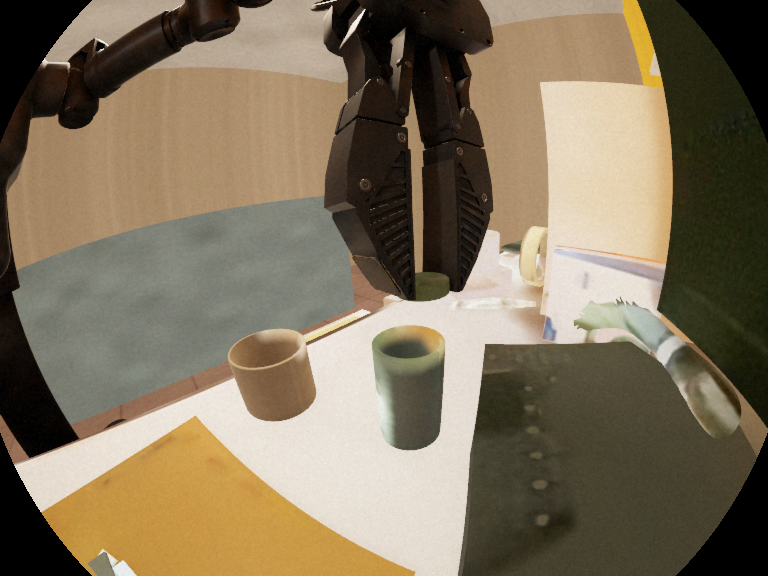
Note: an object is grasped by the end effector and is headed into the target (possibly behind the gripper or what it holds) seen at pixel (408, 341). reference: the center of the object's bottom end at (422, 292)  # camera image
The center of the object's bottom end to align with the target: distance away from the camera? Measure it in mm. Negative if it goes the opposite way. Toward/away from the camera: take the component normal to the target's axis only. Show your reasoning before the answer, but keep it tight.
Bottom at (422, 292), target at (408, 341)
Gap along the axis ≈ 25.7 mm
Pushed straight in, it lands at (423, 339)
Its miss has a component of 1.6 px farther from the camera
Scale that way ≈ 0.94 px/mm
Offset = 1.6 / 0.94 = 1.7 mm
Answer: -1.7

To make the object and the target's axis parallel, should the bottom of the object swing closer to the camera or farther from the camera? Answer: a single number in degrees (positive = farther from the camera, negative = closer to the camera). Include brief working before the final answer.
If it were straight, the object would be seen about 70° from end-on
It's seen about 71° from end-on
Its upper end leans 71 - 70 = 1° farther from the camera, so its bottom points closer to the camera
Answer: 1
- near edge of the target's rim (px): (407, 358)
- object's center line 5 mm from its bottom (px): (422, 282)
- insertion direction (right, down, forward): [0.06, 0.95, 0.32]
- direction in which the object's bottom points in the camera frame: [0.10, 0.95, 0.29]
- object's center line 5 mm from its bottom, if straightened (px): (422, 282)
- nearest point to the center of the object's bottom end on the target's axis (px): (406, 294)
